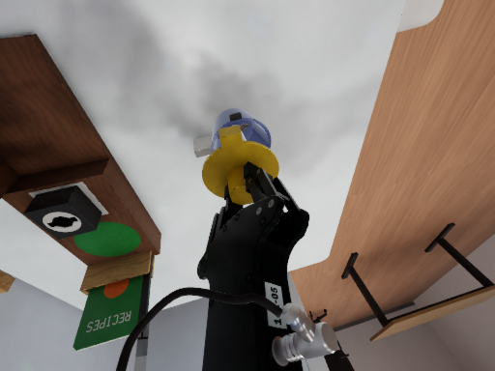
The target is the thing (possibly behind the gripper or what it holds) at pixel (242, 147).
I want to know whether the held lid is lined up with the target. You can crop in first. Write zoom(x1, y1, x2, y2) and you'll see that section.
zoom(130, 60, 310, 240)
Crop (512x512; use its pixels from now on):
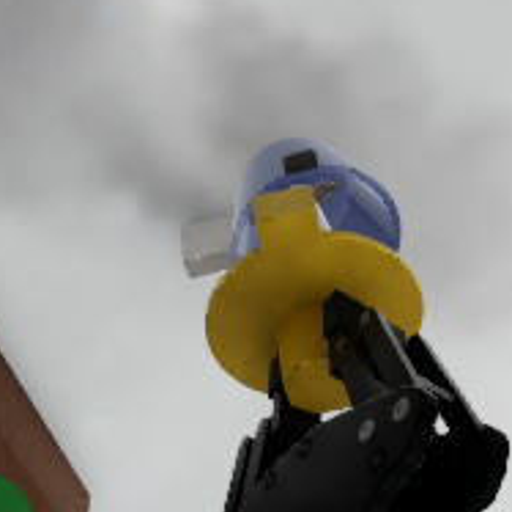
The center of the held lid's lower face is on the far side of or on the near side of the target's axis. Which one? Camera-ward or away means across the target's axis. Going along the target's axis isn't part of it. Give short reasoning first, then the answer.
Leading end at [312, 303], target at [319, 248]
Gap along the axis ≈ 41.1 mm
Pushed straight on, it lands at [289, 240]
Its miss has a component of 19.5 px to the near side
Scale that way ≈ 2.24 px/mm
Offset = 19.5 / 2.24 = 8.7 mm
=> near side
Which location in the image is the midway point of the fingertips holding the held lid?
[324, 337]
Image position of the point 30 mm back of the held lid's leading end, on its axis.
[323, 370]
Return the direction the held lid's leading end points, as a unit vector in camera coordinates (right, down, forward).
[-0.14, -0.72, 0.68]
